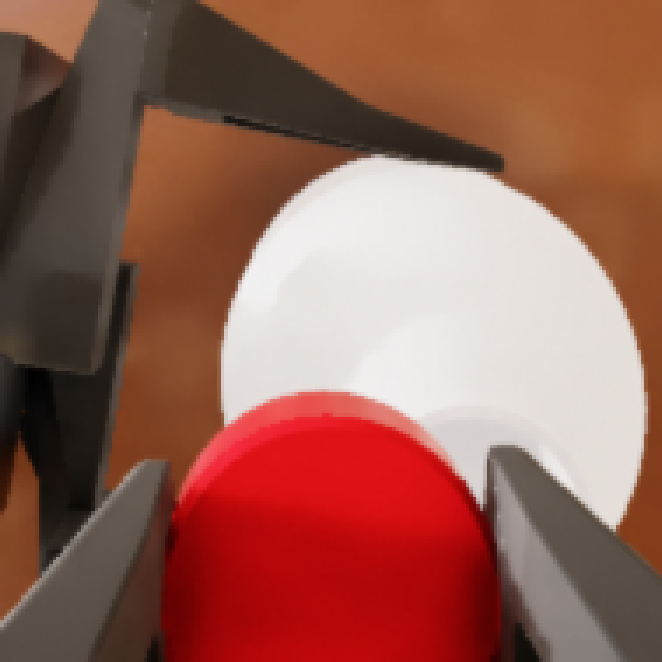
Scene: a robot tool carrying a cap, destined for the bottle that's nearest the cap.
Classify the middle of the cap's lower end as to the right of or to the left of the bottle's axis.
Left
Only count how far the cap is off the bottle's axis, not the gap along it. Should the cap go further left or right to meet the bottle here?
right
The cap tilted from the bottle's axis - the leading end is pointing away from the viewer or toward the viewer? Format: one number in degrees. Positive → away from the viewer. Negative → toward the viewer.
2
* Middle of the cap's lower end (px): [325, 551]
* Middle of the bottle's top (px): [475, 528]
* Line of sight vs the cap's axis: 15°
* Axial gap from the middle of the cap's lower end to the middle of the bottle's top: 6.0 mm
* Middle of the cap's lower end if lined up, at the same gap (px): [481, 545]
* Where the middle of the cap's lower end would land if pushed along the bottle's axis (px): [327, 533]
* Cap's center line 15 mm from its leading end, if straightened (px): [320, 606]
